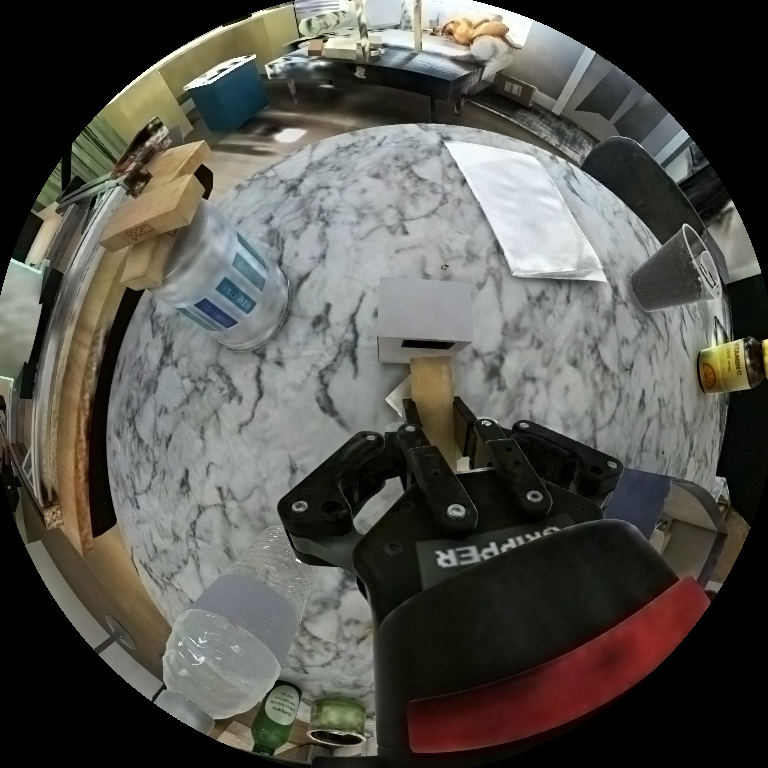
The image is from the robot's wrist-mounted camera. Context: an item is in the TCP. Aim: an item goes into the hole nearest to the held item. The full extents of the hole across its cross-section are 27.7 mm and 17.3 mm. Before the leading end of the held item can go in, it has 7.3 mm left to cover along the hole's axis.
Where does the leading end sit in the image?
(430,359)

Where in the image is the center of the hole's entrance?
(427,344)

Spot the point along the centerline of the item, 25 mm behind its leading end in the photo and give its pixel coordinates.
(432,398)

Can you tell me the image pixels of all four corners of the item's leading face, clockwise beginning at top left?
(409,358), (451,355), (448,360), (410,362)

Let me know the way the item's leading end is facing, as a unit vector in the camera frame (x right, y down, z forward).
[-0.04, -0.99, 0.11]

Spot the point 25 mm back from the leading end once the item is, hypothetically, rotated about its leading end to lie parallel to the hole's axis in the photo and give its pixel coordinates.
(429,399)

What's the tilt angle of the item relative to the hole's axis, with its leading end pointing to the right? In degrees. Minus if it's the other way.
-4.8

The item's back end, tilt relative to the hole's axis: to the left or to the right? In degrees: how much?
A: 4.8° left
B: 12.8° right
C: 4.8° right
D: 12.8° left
C

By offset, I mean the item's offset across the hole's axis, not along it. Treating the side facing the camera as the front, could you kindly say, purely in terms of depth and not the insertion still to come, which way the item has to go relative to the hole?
Toward the front

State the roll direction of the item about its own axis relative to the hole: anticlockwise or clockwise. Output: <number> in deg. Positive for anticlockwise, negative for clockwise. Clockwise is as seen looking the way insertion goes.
8.7

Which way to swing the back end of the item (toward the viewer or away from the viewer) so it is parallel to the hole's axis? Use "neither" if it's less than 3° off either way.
neither

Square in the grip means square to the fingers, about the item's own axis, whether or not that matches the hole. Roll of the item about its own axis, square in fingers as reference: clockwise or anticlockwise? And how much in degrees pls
9.5° anticlockwise
